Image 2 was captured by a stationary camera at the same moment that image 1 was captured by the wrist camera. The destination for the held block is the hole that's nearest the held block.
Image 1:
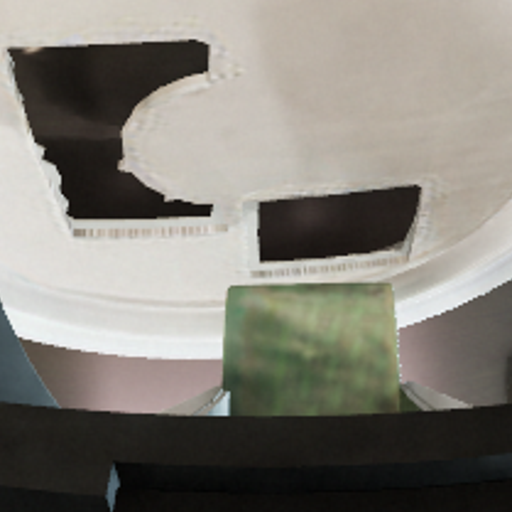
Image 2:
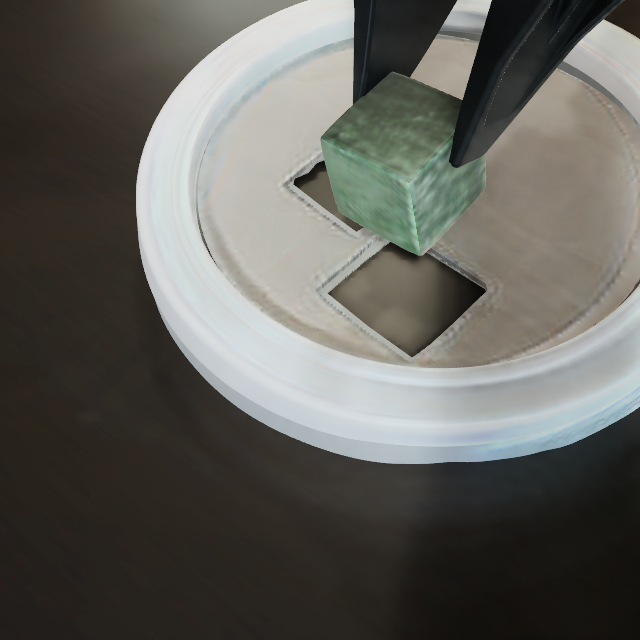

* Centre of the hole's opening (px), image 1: (333, 235)
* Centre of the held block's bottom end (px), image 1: (311, 308)
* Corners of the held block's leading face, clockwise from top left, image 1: (224, 281), (394, 277), (387, 329), (240, 332)
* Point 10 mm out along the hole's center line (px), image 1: (339, 276)
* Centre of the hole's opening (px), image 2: (401, 289)
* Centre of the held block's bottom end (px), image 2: (411, 201)
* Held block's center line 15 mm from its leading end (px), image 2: (405, 162)
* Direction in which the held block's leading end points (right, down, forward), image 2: [0.19, 0.56, 0.81]
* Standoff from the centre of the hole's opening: 22.2 mm
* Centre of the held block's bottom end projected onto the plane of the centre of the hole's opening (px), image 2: (409, 252)
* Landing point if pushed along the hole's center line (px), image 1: (299, 211)
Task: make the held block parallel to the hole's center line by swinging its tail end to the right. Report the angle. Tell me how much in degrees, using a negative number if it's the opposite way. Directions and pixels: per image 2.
8
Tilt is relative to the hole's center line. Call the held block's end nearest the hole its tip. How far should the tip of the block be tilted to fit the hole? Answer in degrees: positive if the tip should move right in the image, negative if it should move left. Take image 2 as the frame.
-8°
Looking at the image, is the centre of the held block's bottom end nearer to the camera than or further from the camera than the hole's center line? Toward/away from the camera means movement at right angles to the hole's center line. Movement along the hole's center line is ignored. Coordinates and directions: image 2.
Further
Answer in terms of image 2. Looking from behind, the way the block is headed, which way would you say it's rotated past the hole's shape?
Counterclockwise.
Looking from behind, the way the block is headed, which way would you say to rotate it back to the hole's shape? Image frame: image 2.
Clockwise.
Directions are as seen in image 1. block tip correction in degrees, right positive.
-6
